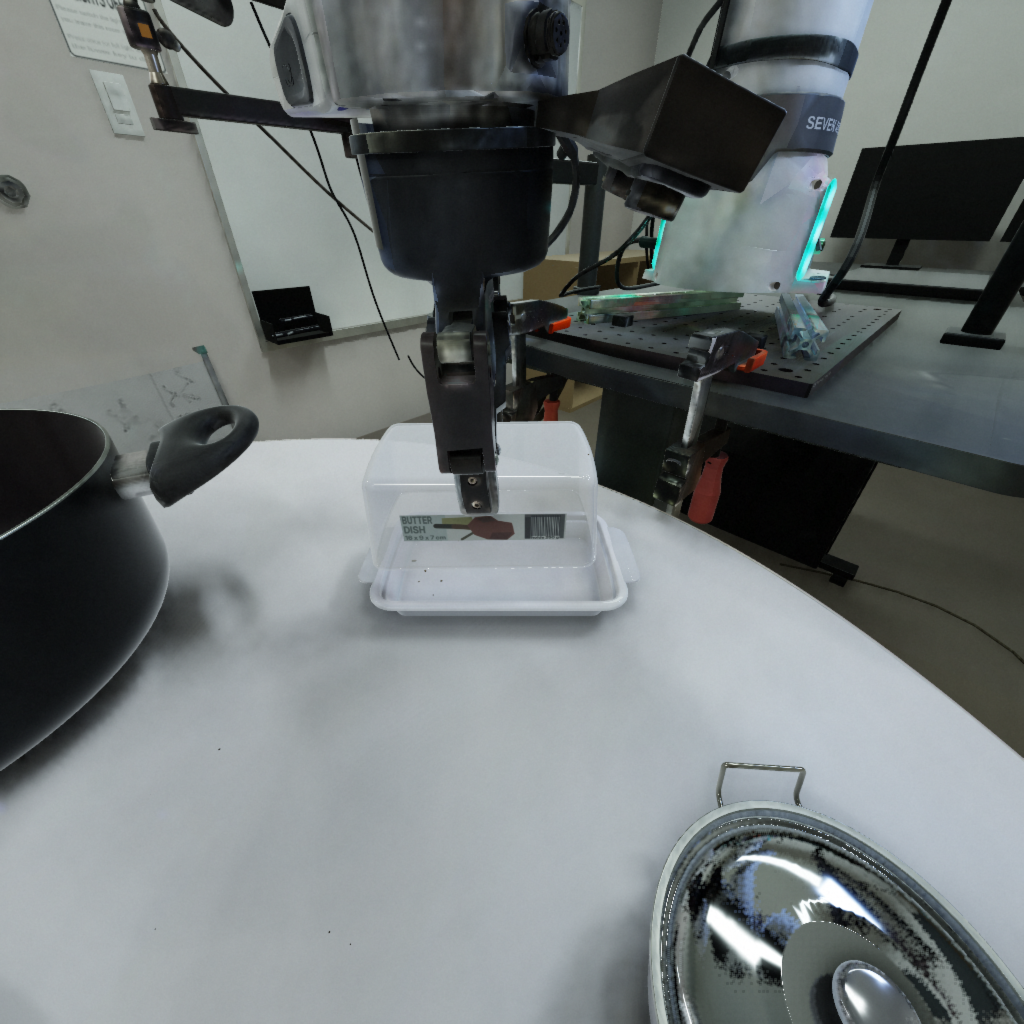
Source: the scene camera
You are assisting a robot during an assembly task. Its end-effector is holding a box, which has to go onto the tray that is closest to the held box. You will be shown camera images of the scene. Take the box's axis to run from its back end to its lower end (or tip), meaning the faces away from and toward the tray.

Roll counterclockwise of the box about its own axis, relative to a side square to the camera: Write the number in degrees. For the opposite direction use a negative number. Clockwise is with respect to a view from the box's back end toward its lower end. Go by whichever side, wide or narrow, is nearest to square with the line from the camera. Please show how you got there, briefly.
Across its lower end, its midline runs from (381, 527) to (591, 524)
Square to the camera, that would run from (380, 532) to (589, 519)
So it's rolled about 4° clockwise
Final answer: -4

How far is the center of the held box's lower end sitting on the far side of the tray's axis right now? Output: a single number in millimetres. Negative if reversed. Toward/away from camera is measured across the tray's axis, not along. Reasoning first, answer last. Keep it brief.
Lower end at (486, 525), tray at (500, 551)
Gap along the axis ≈ 7.5 mm
Pushed straight on, it lands at (486, 533)
Its miss has a component of 18.3 px away from the camera
Scale that way ≈ 0.89 px/mm
Offset = 18.3 / 0.89 = 20.6 mm
Final answer: 20.6

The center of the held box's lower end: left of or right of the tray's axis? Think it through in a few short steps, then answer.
Lower end at (486, 525), tray at (500, 551)
Gap along the axis ≈ 7.5 mm
Pushed straight on, it lands at (486, 533)
Its miss has a component of 12.9 px left
Scale that way ≈ 1.43 px/mm
Offset = 12.9 / 1.43 = 9.0 mm
Final answer: left

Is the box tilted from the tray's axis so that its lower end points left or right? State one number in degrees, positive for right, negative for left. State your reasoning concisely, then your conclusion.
Lower end at (486, 525)
10 mm back along its center line: (485, 514)
If it were straight, that would be at (486, 513)
The difference has a component of 0.2 px left
At about 1.44 px/mm, that's 0.2 / 1.44 = 0.1 mm
Its back end leans asin(0.1 / 10) = 1° that way, so its lower end points right
Final answer: 1

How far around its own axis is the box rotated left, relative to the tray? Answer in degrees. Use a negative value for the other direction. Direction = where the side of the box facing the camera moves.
0

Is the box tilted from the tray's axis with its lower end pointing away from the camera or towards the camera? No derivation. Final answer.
away
